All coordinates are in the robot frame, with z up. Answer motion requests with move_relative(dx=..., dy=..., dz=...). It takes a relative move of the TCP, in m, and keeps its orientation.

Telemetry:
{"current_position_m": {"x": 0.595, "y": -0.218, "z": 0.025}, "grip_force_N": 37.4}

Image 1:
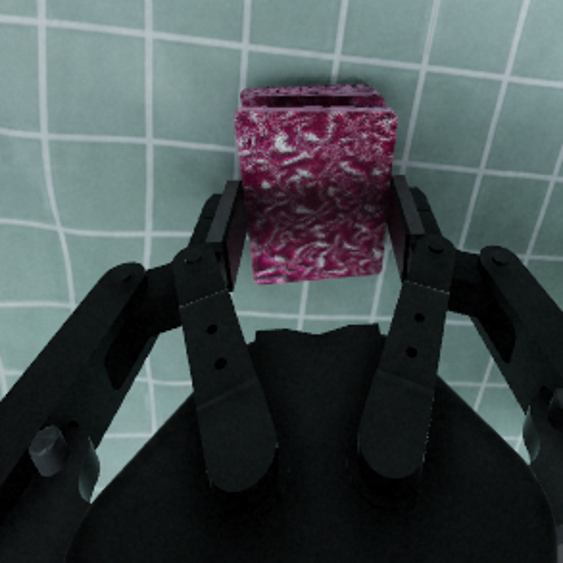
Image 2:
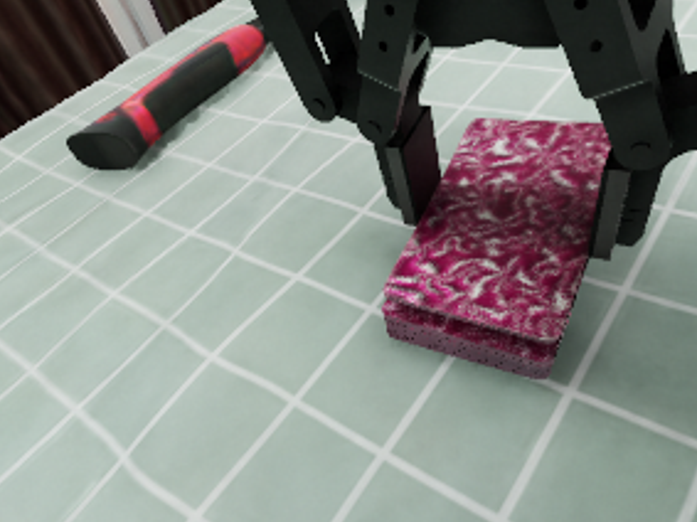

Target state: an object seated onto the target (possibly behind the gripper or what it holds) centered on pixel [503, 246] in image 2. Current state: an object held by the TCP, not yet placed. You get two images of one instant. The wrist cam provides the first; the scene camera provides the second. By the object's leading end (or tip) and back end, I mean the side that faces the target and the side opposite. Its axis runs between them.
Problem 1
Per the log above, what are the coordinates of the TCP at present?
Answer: {"x": 0.595, "y": -0.218, "z": 0.025}
